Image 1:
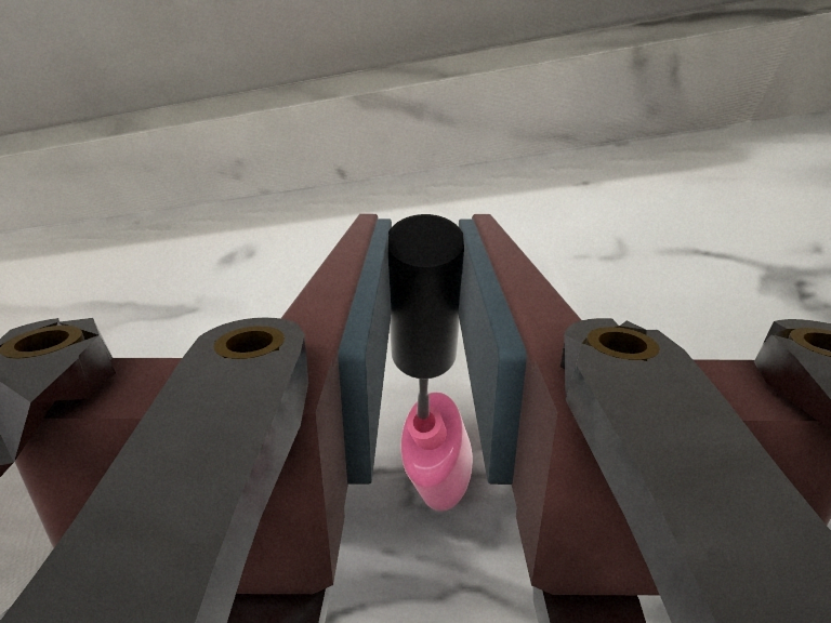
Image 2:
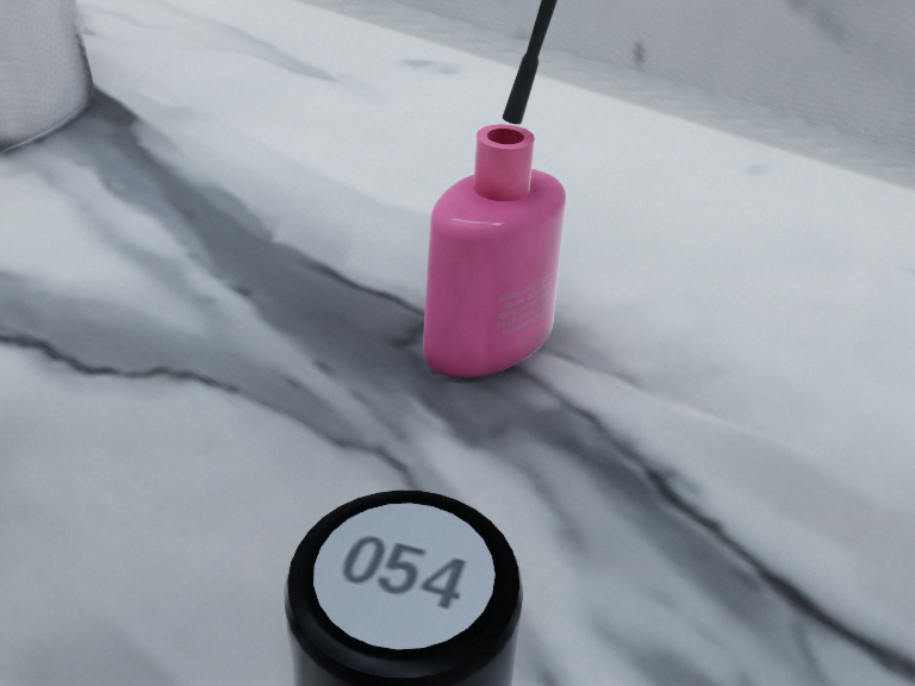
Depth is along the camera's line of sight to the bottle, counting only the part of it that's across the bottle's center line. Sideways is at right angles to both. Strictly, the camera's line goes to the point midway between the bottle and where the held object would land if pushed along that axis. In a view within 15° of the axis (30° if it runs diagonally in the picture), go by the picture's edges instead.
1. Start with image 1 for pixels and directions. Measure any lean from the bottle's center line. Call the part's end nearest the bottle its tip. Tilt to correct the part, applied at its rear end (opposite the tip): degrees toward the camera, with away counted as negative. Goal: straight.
2°
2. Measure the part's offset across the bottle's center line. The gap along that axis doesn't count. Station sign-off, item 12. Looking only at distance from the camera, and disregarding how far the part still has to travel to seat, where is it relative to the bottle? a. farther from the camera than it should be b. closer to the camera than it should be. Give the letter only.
a
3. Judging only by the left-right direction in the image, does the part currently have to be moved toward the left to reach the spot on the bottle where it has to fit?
Yes
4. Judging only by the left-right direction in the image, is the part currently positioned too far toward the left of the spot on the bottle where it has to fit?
No
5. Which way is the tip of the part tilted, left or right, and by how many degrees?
Left, 12 degrees
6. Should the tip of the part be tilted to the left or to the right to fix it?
The tip should be tilted to the right.
